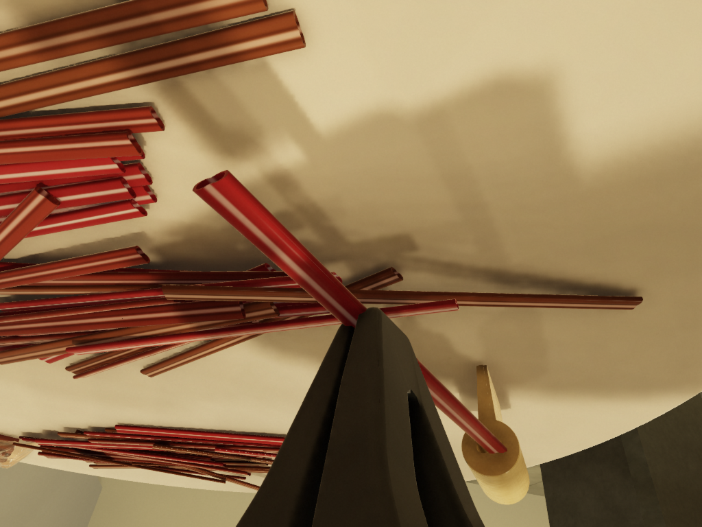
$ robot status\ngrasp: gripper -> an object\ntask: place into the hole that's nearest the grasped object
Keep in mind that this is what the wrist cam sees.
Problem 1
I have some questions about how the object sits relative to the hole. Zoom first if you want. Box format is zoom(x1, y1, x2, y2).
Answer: zoom(460, 390, 560, 490)
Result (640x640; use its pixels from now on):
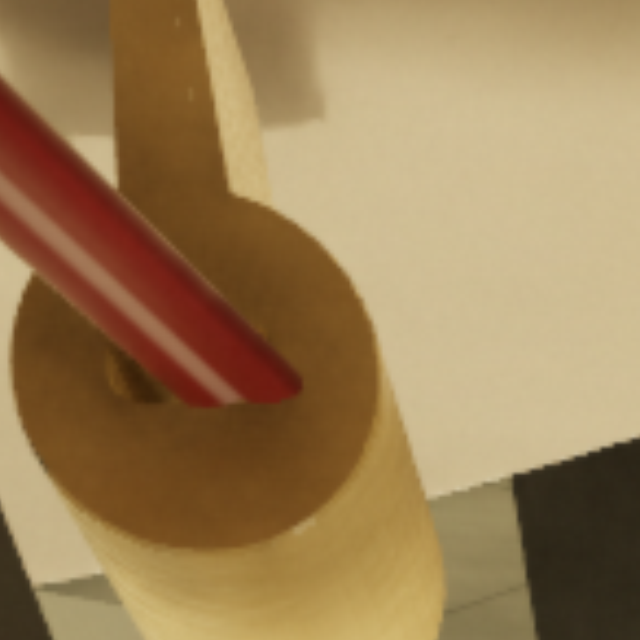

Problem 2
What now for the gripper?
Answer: Tilt the object's tail end 9.2° to the right, pivoting on its leading end. Shift the object 1.7 mm to the left and 3.3 mm further from the camera. Then push it straight in.

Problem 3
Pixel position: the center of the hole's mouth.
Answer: (190, 361)

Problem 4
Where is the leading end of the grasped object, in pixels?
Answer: (239, 386)

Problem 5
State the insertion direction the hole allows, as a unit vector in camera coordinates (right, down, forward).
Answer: [0.36, 0.61, 0.71]

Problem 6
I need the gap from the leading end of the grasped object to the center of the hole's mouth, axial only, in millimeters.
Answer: 4.3

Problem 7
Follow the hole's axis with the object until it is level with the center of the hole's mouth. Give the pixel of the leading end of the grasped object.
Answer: (251, 414)

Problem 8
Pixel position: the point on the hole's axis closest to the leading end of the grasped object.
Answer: (177, 333)
